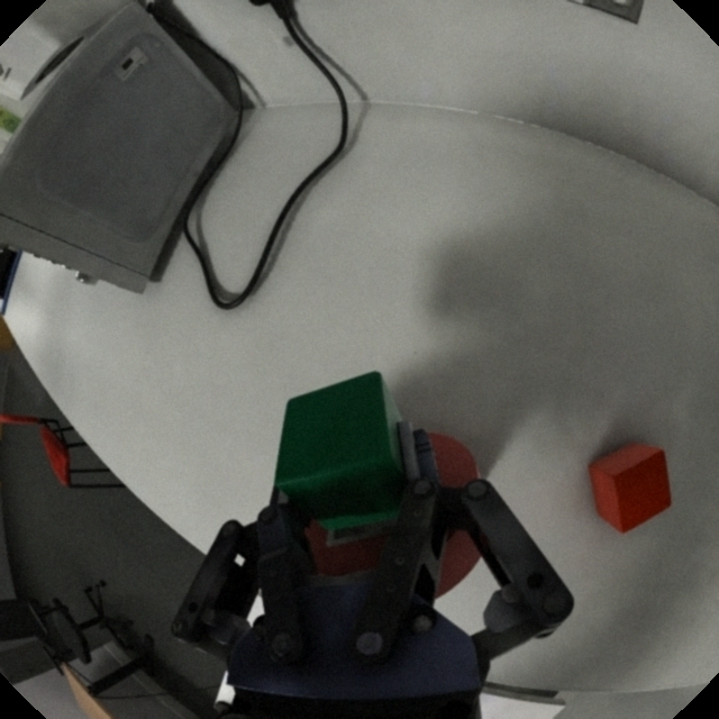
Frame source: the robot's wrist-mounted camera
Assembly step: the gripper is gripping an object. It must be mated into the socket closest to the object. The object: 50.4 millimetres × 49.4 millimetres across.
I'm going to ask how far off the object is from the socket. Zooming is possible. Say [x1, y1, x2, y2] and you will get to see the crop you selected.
[250, 360, 480, 590]
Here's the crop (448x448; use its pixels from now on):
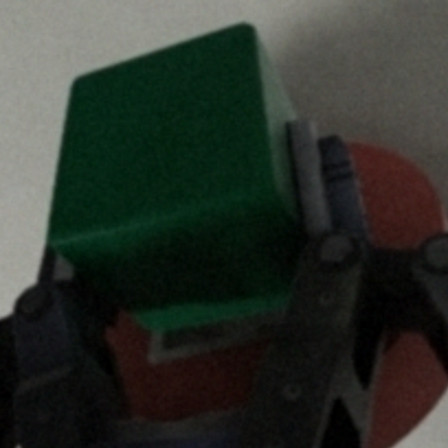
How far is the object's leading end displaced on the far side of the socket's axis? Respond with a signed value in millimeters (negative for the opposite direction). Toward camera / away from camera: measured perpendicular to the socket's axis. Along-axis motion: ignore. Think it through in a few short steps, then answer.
Leading end at (234, 236), socket at (249, 263)
Gap along the axis ≈ 13.8 mm
Pushed straight in, it lands at (255, 269)
Its miss has a component of 8.3 px closer to the camera
Scale that way ≈ 2.18 px/mm
Offset = 8.3 / 2.18 = 3.8 mm
Answer: -3.8
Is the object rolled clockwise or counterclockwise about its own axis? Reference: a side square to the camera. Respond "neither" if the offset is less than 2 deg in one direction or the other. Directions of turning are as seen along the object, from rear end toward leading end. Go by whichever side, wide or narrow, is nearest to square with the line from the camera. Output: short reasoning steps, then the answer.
Across its leading end, its midline runs from (151, 255) to (322, 213)
Square to the camera, that would run from (159, 287) to (307, 183)
So it's rolled about 27° clockwise
Answer: Clockwise
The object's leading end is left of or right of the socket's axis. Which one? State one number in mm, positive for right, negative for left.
+0.5
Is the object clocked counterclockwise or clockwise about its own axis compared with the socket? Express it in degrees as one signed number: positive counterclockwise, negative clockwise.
-2
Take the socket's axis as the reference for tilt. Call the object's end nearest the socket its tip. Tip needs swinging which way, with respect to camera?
Toward the camera.
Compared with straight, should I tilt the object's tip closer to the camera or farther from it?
Closer to the camera.
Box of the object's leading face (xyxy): [150, 142, 336, 335]
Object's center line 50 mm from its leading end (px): (153, 124)
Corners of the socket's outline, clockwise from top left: (180, 231), (324, 182), (341, 302), (160, 351)
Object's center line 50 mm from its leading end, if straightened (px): (144, 89)
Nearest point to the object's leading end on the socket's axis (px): (228, 230)
